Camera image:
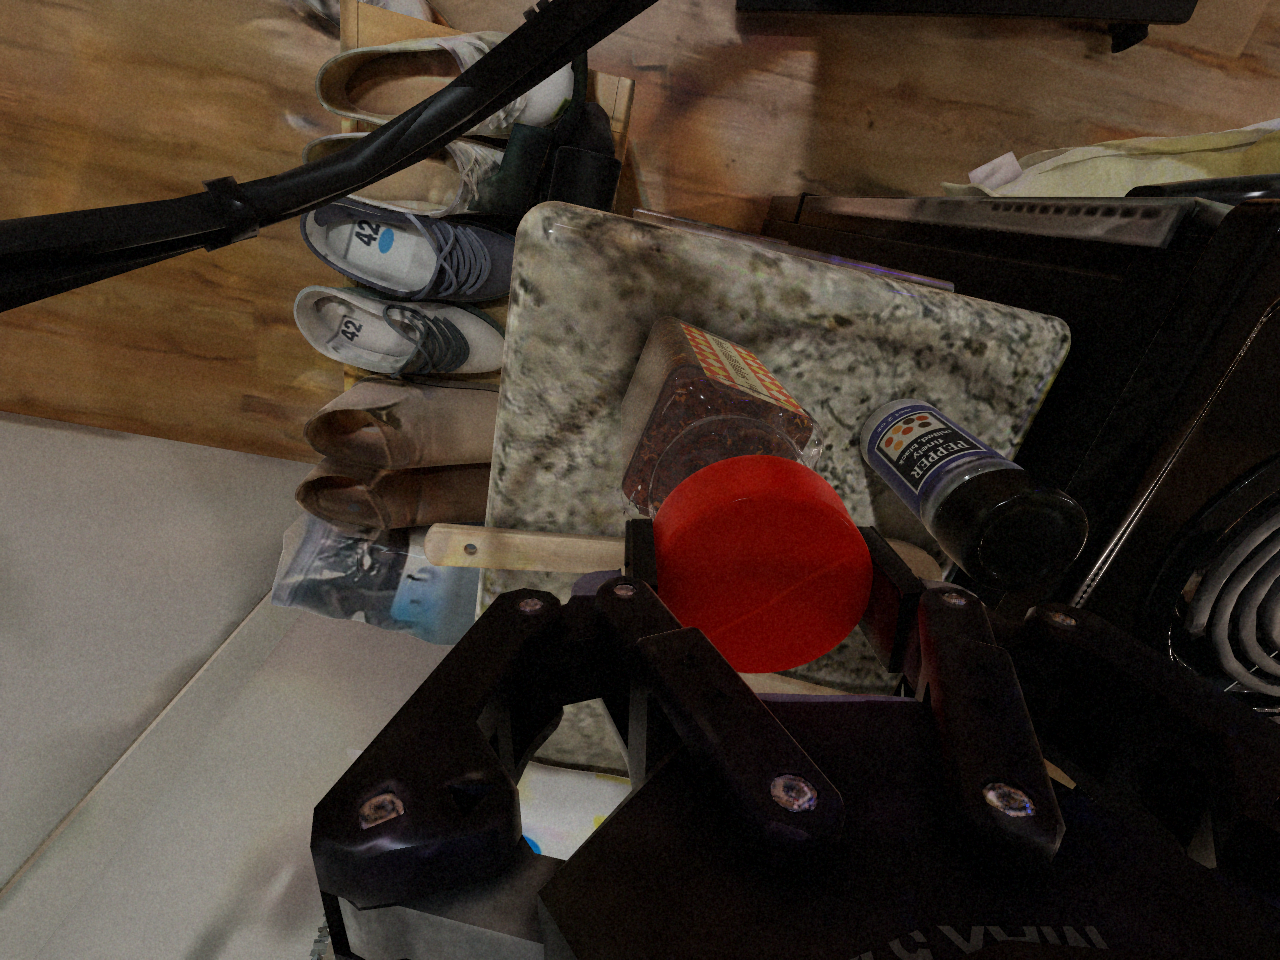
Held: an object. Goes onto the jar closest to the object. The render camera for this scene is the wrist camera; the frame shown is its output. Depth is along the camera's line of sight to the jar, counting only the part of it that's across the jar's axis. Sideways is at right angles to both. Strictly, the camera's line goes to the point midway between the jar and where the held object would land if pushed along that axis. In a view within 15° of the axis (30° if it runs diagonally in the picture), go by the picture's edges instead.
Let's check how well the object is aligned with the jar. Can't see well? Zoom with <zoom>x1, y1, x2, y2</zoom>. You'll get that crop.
<zoom>610, 410, 930, 730</zoom>
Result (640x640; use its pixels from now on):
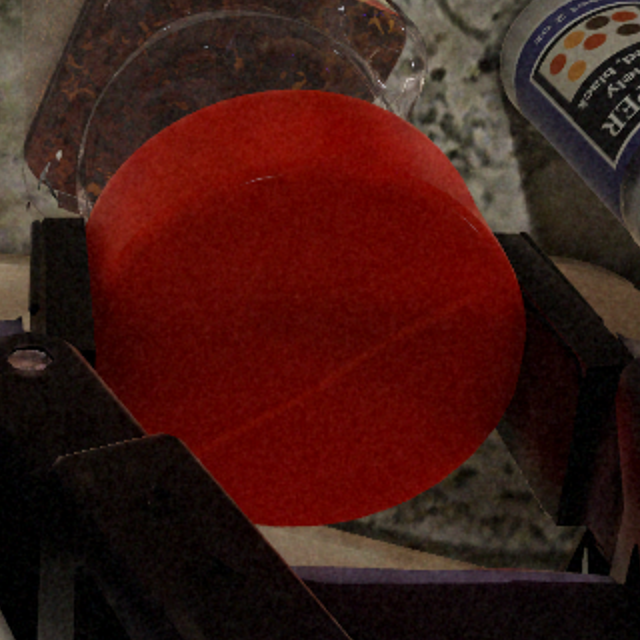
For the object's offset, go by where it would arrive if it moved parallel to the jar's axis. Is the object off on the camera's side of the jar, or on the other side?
the other side
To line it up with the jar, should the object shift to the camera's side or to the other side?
the camera's side
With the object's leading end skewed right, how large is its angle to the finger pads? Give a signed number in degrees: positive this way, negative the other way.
0.8
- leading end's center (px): (275, 271)
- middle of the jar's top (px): (260, 228)
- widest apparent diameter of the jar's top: 347 px
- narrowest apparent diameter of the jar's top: 294 px
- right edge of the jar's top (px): (430, 172)
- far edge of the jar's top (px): (306, 360)
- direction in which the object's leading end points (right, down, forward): [0.01, -0.43, 0.90]
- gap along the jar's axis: 8.4 mm
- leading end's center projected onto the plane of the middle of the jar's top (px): (265, 240)
